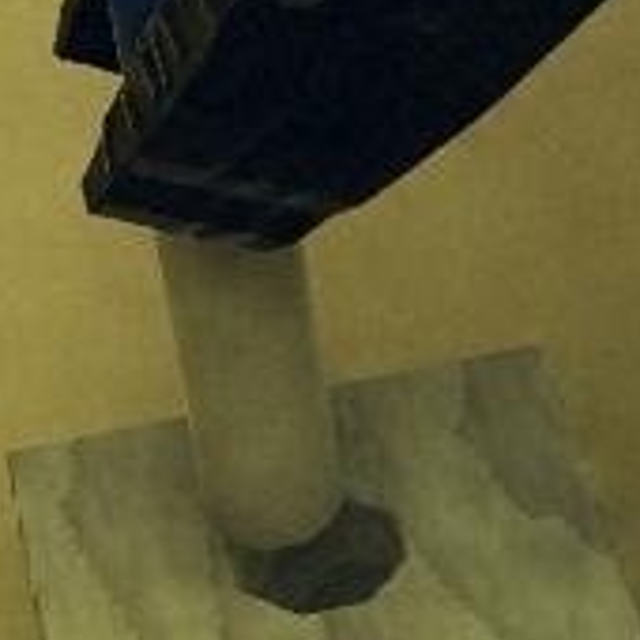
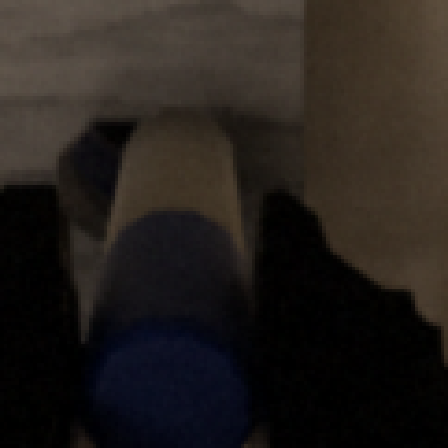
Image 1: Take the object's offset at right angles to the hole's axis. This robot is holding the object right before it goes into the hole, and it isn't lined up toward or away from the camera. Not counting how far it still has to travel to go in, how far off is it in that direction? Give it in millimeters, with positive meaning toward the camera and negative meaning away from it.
-4.4 mm
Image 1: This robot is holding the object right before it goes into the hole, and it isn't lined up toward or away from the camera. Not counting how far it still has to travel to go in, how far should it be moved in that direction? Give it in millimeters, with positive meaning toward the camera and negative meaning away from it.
+4.4 mm
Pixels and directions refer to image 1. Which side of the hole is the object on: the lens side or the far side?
the far side
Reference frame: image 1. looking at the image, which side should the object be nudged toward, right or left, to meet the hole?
right
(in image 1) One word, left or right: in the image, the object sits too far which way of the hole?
left
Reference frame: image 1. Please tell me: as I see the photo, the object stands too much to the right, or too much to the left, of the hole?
Too much to the left
